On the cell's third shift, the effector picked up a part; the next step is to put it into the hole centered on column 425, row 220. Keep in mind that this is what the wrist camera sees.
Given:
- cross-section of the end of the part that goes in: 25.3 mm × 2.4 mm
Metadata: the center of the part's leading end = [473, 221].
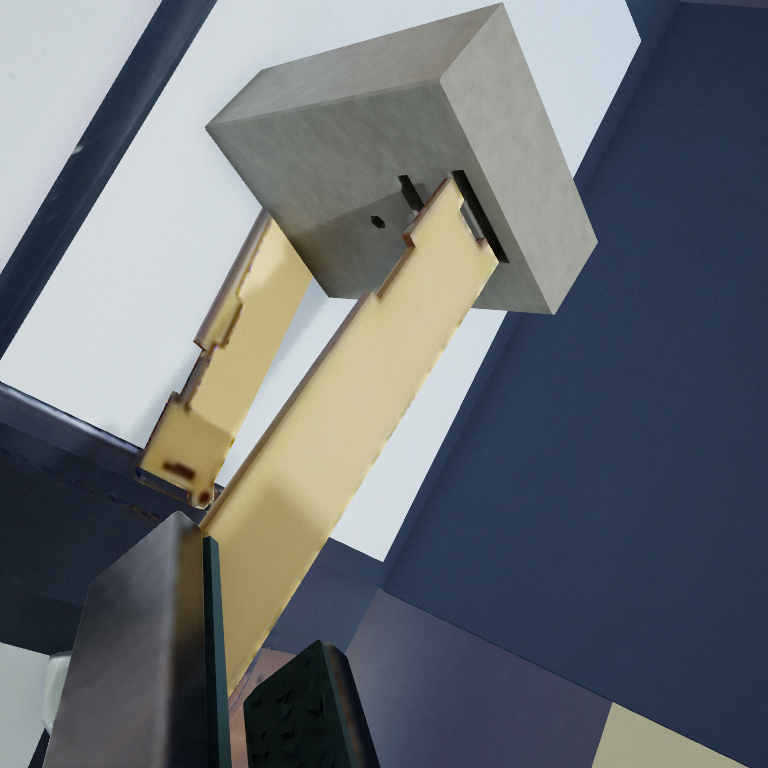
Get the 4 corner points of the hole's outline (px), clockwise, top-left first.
[392, 176], [407, 174], [456, 262], [441, 261]
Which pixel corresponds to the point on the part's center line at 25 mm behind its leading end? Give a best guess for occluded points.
[420, 300]
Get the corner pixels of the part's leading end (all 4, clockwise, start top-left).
[444, 178], [452, 177], [499, 261], [491, 261]
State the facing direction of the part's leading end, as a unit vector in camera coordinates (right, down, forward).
[0.50, -0.77, 0.40]
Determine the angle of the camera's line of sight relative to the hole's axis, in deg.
55
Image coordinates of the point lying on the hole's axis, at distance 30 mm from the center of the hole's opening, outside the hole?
[361, 306]
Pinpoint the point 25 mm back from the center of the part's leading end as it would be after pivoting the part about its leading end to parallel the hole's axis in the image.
[417, 299]
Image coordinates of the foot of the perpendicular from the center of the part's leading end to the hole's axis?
[418, 230]
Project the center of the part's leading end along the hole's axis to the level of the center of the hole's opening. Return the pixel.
[480, 210]
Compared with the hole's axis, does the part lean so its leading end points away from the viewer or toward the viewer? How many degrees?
1° away
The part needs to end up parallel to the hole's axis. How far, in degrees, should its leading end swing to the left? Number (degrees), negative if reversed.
-1
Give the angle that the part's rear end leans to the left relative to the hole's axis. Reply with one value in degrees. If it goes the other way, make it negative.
-1
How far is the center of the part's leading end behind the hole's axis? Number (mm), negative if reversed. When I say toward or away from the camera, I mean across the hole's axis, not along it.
-16.1
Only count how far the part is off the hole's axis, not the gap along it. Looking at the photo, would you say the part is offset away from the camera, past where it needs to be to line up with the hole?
No
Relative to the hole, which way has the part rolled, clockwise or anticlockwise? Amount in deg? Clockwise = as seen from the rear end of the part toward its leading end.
2° anticlockwise
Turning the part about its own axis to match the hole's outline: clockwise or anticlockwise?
Clockwise
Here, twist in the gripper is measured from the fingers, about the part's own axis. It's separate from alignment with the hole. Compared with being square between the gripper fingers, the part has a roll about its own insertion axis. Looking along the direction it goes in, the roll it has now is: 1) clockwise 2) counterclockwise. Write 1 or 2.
1
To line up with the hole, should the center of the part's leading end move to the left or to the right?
Left
